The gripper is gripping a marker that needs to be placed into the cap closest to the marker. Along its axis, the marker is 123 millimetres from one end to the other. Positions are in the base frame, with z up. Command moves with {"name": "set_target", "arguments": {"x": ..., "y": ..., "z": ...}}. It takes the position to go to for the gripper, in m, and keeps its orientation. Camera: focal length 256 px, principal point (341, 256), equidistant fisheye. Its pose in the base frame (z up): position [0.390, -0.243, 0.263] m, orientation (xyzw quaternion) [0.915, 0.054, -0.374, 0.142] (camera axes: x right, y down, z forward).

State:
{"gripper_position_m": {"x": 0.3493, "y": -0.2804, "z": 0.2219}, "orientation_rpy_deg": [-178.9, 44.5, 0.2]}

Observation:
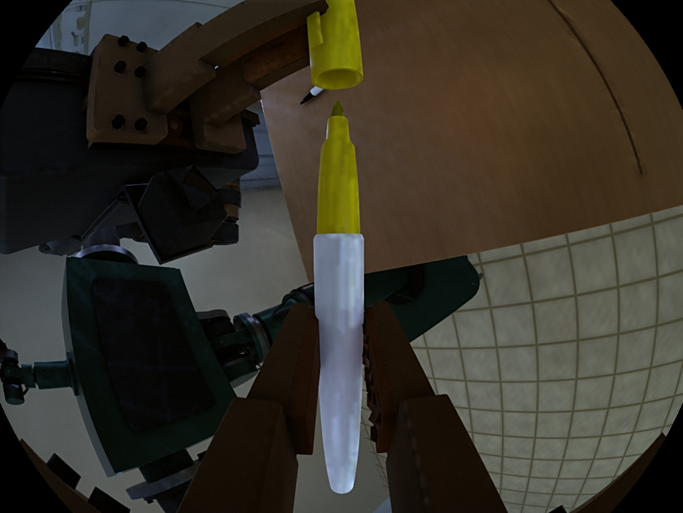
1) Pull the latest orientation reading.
[-178.9, 44.5, 0.2]
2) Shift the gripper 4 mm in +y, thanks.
{"name": "set_target", "arguments": {"x": 0.3493, "y": -0.2764, "z": 0.2219}}
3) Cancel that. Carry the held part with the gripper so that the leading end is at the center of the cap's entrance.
{"name": "set_target", "arguments": {"x": 0.3520, "y": -0.2753, "z": 0.2246}}
